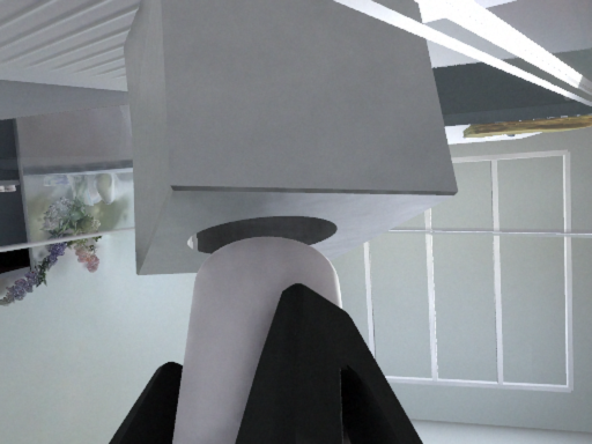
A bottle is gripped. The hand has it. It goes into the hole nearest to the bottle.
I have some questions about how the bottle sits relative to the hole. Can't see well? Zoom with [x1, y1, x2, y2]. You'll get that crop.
[170, 150, 430, 410]
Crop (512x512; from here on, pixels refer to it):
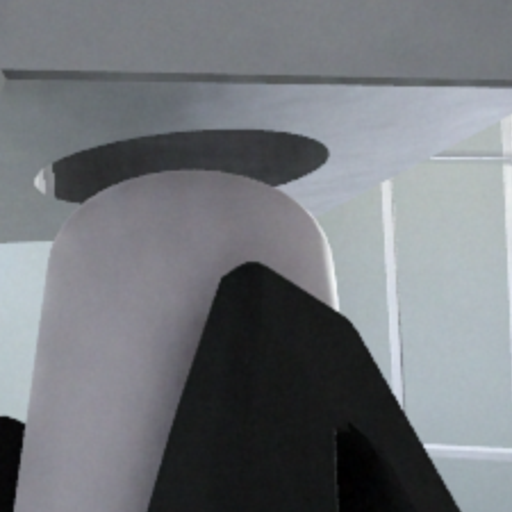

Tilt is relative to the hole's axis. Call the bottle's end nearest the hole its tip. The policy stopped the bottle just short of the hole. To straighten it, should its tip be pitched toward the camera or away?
Its tip should be pitched toward the camera.

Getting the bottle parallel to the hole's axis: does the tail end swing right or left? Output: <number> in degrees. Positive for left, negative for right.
-4

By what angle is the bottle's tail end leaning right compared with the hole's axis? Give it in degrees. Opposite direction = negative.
-4
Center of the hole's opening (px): (184, 172)
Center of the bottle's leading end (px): (191, 261)
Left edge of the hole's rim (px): (36, 187)
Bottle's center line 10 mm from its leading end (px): (191, 337)
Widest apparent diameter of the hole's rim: 296 px
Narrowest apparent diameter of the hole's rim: 72 px
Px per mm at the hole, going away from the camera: 2.2
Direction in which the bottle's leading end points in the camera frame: [-0.04, -0.68, 0.73]
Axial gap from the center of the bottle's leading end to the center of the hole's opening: 10 mm
